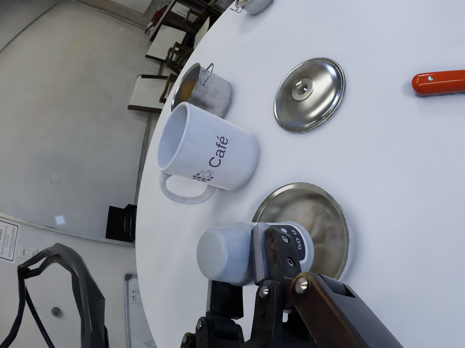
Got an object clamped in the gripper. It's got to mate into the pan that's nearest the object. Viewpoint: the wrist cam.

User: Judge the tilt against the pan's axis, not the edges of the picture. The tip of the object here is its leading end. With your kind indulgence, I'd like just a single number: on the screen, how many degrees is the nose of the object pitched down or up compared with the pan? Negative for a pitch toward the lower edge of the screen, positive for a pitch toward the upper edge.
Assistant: +2°
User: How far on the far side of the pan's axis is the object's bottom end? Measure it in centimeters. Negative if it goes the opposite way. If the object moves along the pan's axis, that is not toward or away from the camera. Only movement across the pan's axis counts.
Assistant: -0.47
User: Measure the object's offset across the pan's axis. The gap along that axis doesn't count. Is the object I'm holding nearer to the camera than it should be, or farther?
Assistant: It's nearer than it should be.
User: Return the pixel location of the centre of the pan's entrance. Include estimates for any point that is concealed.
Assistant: (290, 243)
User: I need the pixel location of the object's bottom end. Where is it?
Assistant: (288, 252)
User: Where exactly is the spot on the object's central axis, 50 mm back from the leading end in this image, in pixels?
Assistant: (237, 254)
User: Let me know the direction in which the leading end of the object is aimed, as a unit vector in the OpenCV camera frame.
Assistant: [0.77, 0.22, 0.60]
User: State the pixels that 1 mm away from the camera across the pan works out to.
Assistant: 1.0
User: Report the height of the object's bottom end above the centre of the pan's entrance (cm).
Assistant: 0.84 cm
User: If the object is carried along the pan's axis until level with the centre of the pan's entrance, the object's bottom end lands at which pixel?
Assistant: (294, 252)
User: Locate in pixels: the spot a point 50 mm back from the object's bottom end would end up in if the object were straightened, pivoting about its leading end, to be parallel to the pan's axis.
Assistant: (236, 250)
